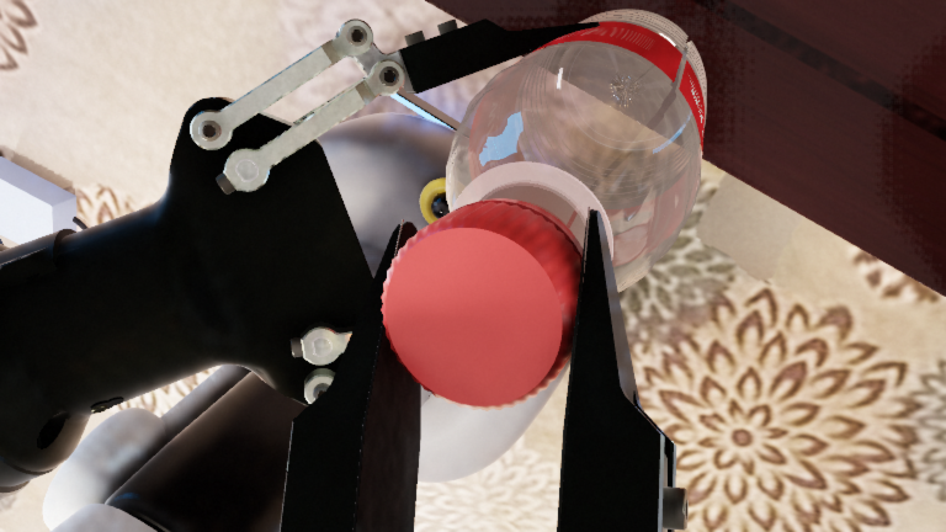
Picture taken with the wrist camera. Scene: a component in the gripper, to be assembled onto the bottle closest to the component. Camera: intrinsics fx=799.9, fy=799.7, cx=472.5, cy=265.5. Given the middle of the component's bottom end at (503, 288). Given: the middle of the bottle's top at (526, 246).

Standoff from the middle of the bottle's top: 20.9 mm
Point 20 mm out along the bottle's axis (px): (500, 287)
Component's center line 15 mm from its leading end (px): (476, 314)
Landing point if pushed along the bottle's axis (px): (530, 246)
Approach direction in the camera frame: [0.28, -0.36, 0.89]
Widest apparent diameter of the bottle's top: 171 px
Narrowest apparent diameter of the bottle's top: 155 px
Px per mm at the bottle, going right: 5.2
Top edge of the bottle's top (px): (529, 163)
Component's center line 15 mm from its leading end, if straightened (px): (478, 327)
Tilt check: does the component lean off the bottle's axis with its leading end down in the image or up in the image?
Down
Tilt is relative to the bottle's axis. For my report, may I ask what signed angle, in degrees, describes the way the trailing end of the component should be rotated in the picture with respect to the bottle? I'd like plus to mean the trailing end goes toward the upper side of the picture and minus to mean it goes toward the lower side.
-8°
